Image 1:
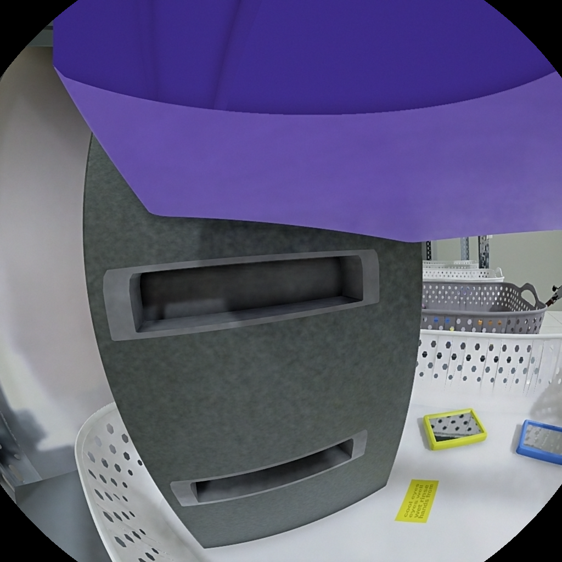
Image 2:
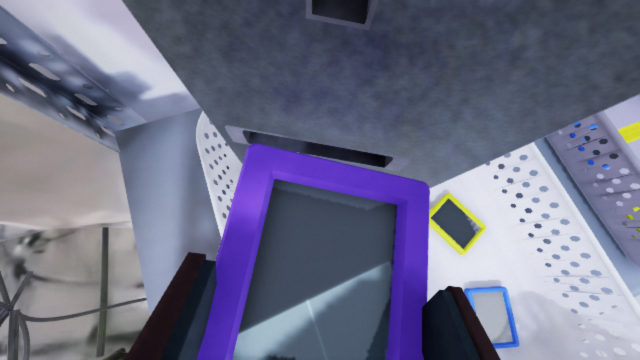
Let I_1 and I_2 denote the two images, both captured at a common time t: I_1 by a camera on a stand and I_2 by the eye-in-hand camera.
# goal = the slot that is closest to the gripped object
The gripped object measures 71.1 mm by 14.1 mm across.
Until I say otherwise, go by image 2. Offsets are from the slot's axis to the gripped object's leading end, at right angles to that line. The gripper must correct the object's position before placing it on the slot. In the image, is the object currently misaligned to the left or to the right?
To the right

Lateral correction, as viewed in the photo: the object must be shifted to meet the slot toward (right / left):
Left

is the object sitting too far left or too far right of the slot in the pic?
too far right

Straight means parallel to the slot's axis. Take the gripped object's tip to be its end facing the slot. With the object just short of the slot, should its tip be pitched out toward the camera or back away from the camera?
Out toward the camera

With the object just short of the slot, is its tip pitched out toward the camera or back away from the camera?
Back away from the camera

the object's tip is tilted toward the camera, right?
no

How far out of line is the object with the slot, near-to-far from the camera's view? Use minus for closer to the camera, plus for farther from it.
-22 mm

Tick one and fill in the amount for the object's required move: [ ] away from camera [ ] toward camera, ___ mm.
Away from camera, 22 mm

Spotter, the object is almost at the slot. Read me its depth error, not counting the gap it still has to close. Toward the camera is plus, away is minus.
+22 mm

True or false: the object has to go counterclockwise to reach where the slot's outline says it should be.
True.

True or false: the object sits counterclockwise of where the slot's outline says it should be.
False.

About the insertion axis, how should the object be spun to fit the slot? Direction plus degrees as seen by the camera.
CCW 7°
